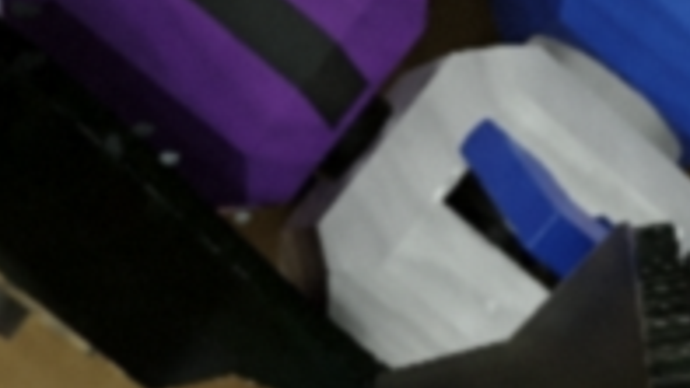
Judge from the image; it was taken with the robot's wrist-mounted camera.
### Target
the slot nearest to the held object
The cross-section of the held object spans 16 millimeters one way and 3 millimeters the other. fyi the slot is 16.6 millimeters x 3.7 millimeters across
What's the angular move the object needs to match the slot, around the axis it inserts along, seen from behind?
2 degrees clockwise
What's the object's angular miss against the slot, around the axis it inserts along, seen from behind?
2 degrees counterclockwise
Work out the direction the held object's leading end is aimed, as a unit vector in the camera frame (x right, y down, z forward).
[-0.27, -0.42, 0.86]
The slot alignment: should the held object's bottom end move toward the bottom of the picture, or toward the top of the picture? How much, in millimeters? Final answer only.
4 mm down
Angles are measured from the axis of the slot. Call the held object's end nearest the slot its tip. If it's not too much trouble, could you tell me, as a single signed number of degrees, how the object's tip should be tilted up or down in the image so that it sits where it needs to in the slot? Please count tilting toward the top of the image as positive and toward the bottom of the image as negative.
-20°
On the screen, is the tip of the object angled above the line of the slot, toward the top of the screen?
Yes
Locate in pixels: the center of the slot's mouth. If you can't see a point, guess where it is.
(535, 248)
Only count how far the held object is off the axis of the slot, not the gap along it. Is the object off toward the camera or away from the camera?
toward the camera
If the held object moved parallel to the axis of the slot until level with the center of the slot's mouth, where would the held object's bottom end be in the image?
(437, 207)
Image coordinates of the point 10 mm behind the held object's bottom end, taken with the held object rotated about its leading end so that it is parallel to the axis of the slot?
(594, 186)
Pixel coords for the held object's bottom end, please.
(548, 192)
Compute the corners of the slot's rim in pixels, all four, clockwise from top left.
(472, 164), (625, 294), (597, 331), (443, 202)
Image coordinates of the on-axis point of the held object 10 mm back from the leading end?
(586, 241)
